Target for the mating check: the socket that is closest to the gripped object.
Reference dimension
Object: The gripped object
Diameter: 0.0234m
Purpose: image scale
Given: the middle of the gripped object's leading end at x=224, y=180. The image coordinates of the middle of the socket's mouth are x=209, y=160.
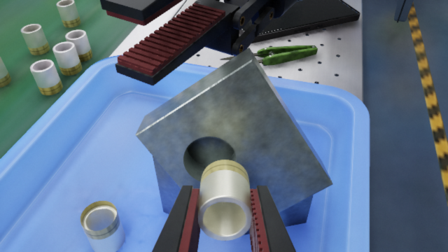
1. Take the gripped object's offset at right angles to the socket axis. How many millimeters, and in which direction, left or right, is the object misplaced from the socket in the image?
8 mm, right
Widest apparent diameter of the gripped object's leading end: 48 px
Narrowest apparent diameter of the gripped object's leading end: 40 px
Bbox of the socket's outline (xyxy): [183, 136, 236, 183]
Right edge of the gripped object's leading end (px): x=248, y=180
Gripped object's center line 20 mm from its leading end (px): x=224, y=204
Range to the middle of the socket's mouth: 19.9 cm
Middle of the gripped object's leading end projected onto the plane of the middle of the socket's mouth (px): x=224, y=163
